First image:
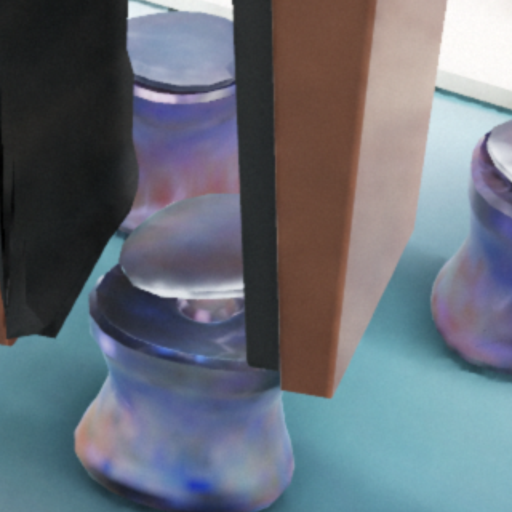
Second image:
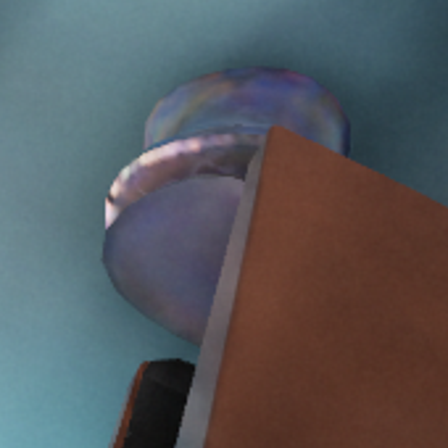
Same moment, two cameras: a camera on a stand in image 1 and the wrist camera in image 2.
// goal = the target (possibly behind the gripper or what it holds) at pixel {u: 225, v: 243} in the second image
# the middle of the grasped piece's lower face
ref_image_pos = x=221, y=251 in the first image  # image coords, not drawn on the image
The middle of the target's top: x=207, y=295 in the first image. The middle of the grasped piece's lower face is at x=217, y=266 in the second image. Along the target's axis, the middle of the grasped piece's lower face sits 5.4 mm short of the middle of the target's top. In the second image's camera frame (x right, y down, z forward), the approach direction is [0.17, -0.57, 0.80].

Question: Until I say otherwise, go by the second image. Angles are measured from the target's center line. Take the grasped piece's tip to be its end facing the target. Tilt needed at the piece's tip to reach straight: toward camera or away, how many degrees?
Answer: Away, 8°
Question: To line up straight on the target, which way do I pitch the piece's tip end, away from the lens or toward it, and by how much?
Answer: Away from the lens, 8°
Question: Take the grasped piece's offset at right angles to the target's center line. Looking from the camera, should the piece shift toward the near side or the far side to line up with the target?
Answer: Far side
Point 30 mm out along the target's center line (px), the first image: x=247, y=19
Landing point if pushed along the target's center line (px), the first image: x=214, y=295
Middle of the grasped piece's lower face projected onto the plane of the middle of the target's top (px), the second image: x=225, y=236
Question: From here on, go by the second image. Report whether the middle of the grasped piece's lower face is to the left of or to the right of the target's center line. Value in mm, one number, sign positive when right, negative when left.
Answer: -0.2
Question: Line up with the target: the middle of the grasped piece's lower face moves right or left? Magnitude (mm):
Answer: Right, 0.2 mm
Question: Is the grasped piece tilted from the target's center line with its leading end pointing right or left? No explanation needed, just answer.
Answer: Right
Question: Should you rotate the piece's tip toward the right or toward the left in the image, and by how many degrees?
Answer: Toward the left, 4°
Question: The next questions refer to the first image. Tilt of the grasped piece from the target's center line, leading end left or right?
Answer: Right
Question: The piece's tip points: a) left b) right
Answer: b
